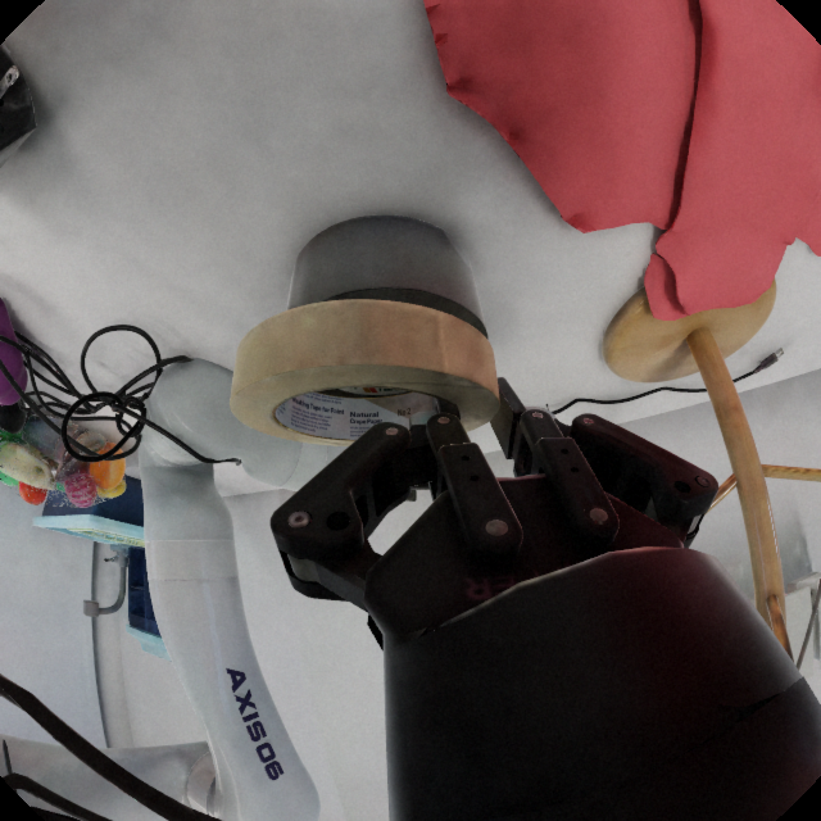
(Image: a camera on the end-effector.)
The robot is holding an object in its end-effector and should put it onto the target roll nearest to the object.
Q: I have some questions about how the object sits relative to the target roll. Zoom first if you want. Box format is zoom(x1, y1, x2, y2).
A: zoom(160, 60, 670, 570)
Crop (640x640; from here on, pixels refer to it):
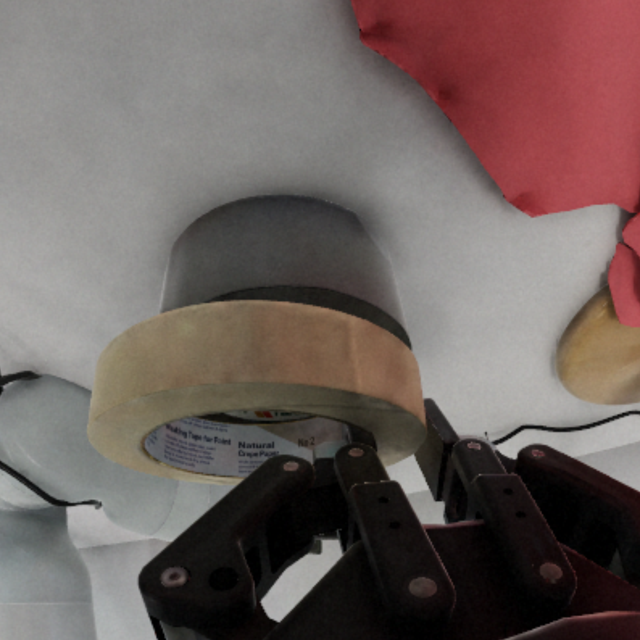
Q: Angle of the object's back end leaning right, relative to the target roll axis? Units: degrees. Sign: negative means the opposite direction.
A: -1
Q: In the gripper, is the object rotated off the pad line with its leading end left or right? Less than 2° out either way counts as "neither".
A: neither
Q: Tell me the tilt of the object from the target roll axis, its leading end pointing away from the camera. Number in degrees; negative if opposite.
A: -8
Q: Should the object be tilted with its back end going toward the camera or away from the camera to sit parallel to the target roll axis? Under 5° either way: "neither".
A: toward
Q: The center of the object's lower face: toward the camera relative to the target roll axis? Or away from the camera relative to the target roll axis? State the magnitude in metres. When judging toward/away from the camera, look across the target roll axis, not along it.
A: 0.009 m toward
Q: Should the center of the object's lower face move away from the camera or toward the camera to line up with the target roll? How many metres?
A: 0.009 m away
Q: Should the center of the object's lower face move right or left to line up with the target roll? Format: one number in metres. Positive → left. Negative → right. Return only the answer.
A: -0.009
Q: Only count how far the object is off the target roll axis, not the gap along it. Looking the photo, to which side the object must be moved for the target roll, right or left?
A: Right
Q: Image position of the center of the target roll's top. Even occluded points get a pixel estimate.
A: (282, 377)
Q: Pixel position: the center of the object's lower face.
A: (257, 387)
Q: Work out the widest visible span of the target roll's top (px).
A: 263
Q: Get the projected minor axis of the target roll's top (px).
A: 148
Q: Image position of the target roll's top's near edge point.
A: (284, 284)
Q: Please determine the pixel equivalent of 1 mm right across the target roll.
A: 2.6
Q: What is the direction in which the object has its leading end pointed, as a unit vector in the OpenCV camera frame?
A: [-0.04, -0.96, 0.29]
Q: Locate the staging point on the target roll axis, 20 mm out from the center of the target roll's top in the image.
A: (284, 422)
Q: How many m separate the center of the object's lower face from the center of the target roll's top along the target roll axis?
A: 0.010 m
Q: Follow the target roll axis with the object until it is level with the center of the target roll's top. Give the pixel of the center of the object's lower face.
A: (257, 364)
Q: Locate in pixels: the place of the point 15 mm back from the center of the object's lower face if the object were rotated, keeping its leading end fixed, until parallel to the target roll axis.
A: (257, 424)
